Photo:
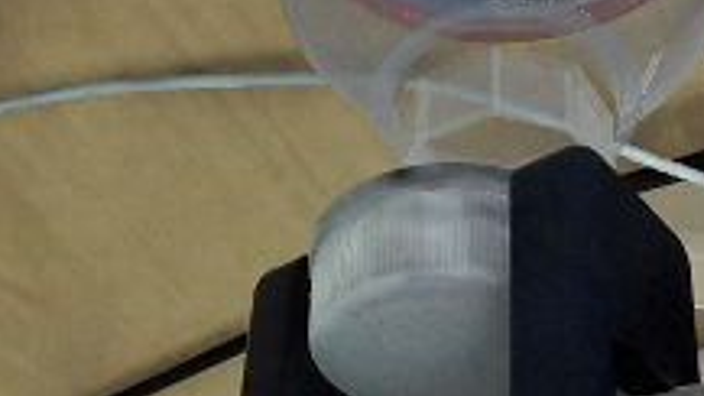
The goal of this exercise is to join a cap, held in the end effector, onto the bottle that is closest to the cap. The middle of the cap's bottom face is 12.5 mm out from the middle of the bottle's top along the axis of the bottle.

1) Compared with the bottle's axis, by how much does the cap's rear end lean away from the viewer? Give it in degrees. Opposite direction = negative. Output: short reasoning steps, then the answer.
Leading end at (452, 254)
10 mm back along its center line: (451, 337)
If it were straight, that would be at (450, 336)
The difference has a component of 0.9 px away from the viewer
At about 5.77 px/mm, that's 0.9 / 5.77 = 0.2 mm
Its rear end leans asin(0.2 / 10) = 1° that way, so its leading end points toward the viewer
Answer: 1

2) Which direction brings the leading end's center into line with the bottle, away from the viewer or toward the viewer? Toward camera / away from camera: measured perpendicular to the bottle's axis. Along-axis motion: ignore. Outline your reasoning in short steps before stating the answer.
Leading end at (452, 254), bottle at (503, 182)
Gap along the axis ≈ 12.5 mm
Pushed straight on, it lands at (456, 161)
Its miss has a component of 19.8 px toward the viewer
Scale that way ≈ 6.15 px/mm
Offset = 19.8 / 6.15 = 3.2 mm
Answer: Away

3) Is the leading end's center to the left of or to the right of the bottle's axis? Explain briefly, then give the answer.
Leading end at (452, 254), bottle at (503, 182)
Gap along the axis ≈ 12.5 mm
Pushed straight on, it lands at (456, 161)
Its miss has a component of 47.6 px to the left
Scale that way ≈ 9.35 px/mm
Offset = 47.6 / 9.35 = 5.1 mm
Answer: Left

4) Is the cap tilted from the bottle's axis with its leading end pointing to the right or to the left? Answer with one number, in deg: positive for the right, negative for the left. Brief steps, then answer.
Leading end at (452, 254)
10 mm back along its center line: (451, 337)
If it were straight, that would be at (450, 336)
The difference has a component of 1.3 px to the right
At about 10.37 px/mm, that's 1.3 / 10.37 = 0.1 mm
Its rear end leans asin(0.1 / 10) = 1° that way, so its leading end points to the left
Answer: -1
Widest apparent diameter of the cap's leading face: 288 px
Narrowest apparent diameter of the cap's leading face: 171 px
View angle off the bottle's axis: 49 degrees
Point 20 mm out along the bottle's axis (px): (502, 335)
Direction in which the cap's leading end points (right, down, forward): [0.07, -0.82, 0.56]
